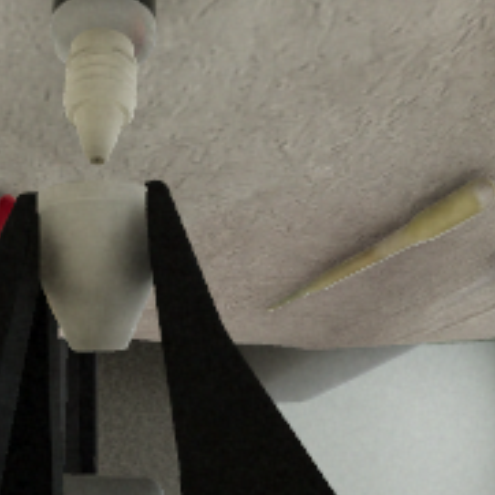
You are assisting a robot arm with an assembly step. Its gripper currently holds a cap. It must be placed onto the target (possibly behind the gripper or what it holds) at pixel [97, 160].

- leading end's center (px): (95, 195)
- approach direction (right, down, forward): [-0.02, -0.84, 0.54]
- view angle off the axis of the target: 56.9 deg
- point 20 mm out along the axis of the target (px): (96, 266)
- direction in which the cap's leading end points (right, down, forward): [-0.04, -0.95, 0.31]
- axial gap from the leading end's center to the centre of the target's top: 7.1 mm
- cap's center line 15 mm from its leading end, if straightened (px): (94, 278)
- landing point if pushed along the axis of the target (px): (95, 160)

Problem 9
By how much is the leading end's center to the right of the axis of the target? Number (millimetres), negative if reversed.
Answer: -0.3

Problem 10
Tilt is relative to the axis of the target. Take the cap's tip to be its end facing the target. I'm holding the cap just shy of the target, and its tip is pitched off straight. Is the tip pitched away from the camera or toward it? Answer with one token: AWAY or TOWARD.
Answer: TOWARD
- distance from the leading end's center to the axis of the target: 0.4 mm
